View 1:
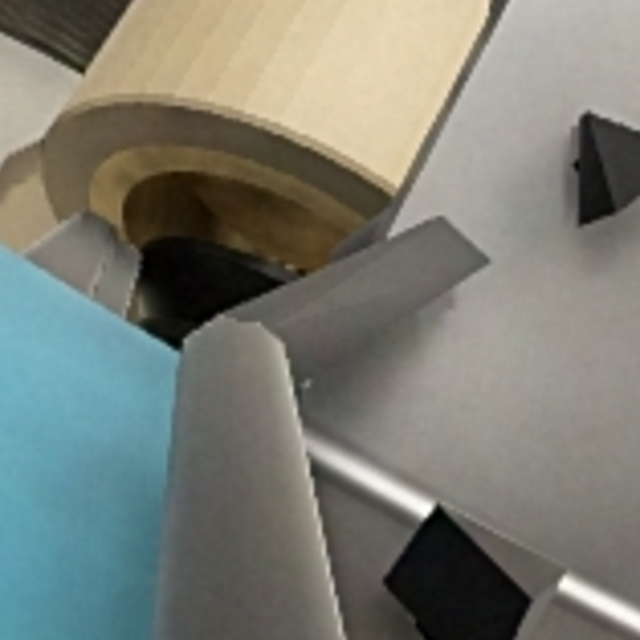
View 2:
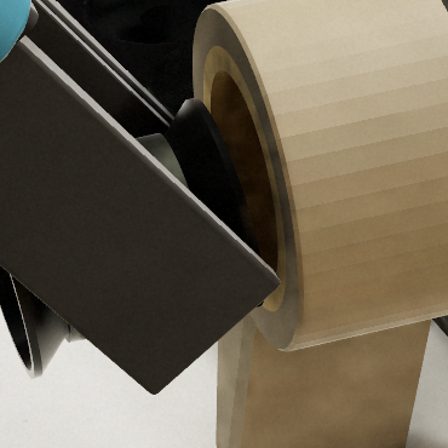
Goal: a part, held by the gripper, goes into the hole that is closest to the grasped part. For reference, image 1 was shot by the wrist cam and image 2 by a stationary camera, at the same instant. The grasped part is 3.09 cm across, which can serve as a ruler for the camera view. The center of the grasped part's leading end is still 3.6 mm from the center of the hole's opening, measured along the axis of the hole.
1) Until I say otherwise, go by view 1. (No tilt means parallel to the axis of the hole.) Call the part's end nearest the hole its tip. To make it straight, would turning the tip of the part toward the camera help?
No
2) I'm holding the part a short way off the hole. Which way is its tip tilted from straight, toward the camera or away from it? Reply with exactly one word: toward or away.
toward
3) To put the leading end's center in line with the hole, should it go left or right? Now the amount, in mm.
Left, 3.3 mm
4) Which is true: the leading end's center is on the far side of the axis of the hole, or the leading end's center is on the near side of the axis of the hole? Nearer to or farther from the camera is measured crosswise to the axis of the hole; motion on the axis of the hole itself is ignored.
Far side
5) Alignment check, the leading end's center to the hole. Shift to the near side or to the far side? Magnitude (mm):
Near side, 1.5 mm
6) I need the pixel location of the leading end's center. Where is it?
[280, 330]
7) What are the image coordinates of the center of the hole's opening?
[268, 278]
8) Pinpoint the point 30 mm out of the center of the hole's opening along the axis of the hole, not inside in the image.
[126, 548]
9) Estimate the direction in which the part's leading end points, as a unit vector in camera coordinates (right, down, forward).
[0.41, -0.76, 0.51]
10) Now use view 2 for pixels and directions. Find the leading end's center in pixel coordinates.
[226, 201]
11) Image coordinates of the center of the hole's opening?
[243, 178]
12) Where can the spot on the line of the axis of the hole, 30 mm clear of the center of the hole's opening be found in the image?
[40, 222]
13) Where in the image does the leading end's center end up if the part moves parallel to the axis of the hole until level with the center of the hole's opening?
[251, 196]
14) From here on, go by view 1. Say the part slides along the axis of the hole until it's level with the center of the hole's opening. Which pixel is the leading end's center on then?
[295, 300]
